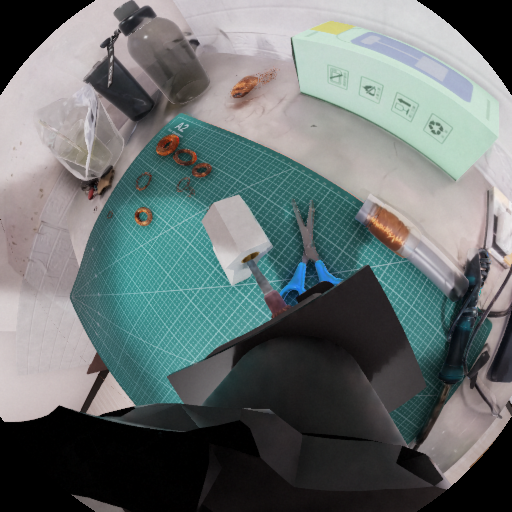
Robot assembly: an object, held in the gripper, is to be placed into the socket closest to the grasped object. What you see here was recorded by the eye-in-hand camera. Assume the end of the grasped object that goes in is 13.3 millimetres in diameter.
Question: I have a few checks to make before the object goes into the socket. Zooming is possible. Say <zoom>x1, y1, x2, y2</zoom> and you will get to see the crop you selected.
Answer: <zoom>200, 240, 300, 340</zoom>
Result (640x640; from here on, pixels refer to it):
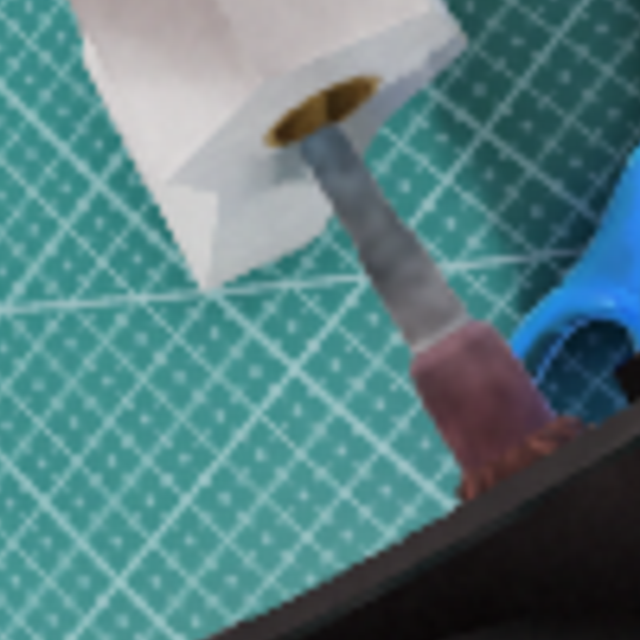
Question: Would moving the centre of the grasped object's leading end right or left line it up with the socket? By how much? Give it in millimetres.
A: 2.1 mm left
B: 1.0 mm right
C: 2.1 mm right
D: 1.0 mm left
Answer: C
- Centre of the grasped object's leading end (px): (316, 133)
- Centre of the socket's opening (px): (322, 111)
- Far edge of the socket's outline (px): (330, 125)
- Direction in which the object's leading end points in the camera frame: [-0.52, -0.84, 0.15]
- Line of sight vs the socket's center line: 74°
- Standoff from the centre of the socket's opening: 1.9 mm
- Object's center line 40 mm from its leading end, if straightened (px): (475, 412)
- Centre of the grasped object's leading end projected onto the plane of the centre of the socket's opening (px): (309, 120)
